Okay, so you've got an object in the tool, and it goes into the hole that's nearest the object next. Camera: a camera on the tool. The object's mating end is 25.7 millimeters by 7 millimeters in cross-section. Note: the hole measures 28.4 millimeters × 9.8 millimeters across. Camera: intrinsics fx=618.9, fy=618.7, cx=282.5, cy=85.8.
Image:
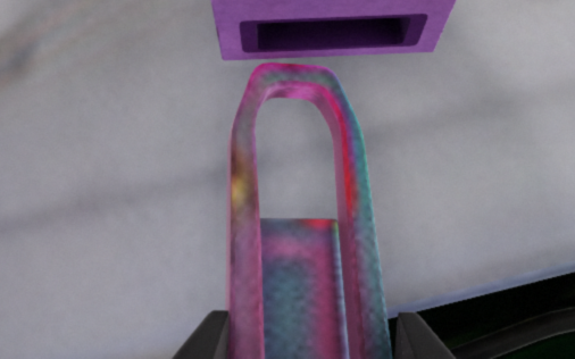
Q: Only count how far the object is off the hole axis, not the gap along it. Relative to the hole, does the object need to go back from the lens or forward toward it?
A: Forward toward the lens, 11.6 mm.
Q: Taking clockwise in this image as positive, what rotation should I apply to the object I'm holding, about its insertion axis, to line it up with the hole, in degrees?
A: -13°
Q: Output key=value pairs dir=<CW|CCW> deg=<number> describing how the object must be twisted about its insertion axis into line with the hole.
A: dir=CCW deg=13
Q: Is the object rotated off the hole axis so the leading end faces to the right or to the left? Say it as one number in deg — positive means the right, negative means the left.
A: 0
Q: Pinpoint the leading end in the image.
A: (291, 70)
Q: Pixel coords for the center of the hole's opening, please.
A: (332, 34)
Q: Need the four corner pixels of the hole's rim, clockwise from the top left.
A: (255, 23), (411, 17), (402, 43), (257, 49)
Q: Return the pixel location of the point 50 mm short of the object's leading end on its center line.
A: (307, 331)
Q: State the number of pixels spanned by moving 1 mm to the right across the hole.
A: 5.3
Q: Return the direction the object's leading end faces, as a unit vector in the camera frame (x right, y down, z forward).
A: [-0.05, -0.90, 0.43]
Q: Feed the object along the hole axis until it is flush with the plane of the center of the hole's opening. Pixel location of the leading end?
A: (291, 65)
